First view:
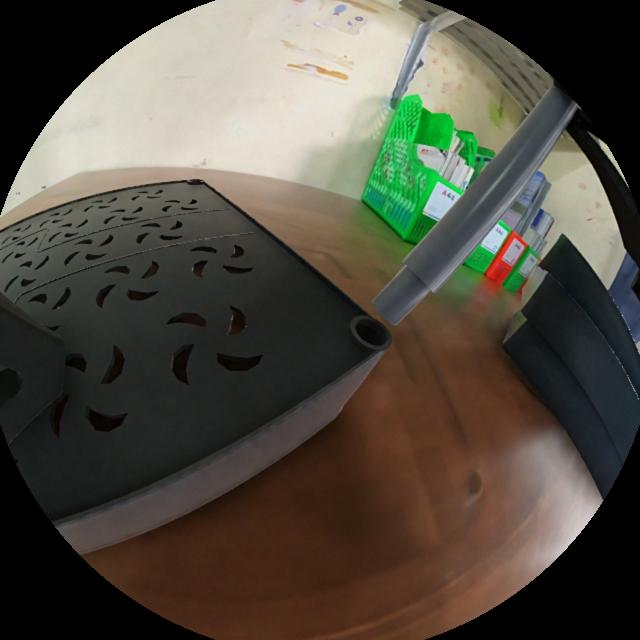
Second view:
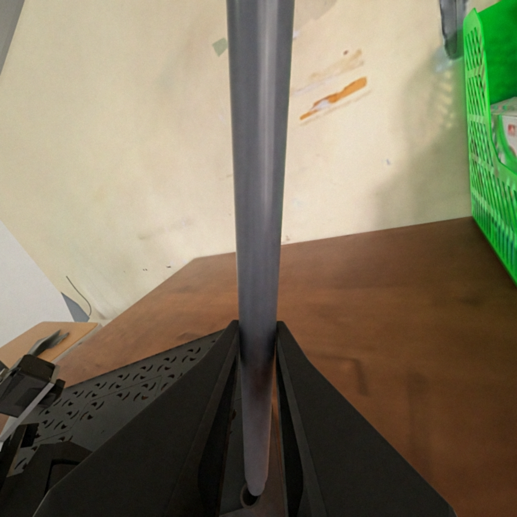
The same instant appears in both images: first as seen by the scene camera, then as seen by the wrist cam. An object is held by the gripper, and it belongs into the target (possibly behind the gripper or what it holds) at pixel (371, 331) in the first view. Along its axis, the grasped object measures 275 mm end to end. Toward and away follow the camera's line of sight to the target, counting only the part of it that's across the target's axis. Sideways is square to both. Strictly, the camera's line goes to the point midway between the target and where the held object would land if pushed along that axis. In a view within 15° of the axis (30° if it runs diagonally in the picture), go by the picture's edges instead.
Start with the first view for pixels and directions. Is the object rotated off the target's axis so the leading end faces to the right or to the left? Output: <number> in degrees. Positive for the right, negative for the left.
-12
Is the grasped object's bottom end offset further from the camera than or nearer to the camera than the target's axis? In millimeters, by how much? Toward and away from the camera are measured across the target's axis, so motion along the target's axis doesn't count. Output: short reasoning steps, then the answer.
The first view: leading end at [384, 312], target at [371, 331]
The second view: leading end at [256, 484], target at [250, 493]
Let g be the gap along the axis, d the offset away from the first view's camera, and s the offset to the right in the first view
s ≈ 0.2 mm
In the first view it looks 8.3 mm out along the axis: 0.8 g + 0.6 d = 8.3
In the second view it looks 6.2 mm across the axis (right is positive): 0.93 d - 0.38 s = 6.2
Solving: g = 5.3 mm, d = 6.7 mm
=> 6.7 mm further
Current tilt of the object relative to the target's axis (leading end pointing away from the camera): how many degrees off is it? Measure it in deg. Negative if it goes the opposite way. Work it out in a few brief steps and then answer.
If it were straight, the object would be seen about 59° from end-on
It's seen about 78° from end-on
Its tail end leans 78 - 59 = 19° further from the camera, so its leading end points nearer to the camera
=> -19
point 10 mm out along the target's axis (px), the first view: [384, 311]
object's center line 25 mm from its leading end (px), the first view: [431, 263]
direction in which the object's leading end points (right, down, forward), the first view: [-0.61, 0.68, 0.41]
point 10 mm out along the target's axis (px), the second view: [245, 486]
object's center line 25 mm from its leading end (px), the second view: [256, 468]
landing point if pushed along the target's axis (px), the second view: [258, 488]
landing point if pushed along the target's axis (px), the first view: [377, 323]
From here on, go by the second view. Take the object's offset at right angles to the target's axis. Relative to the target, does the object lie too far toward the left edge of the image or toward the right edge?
It lies too far toward the right edge.
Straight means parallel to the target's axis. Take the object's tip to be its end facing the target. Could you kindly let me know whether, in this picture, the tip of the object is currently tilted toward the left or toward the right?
The tip is tilted toward the left.
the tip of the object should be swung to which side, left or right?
right
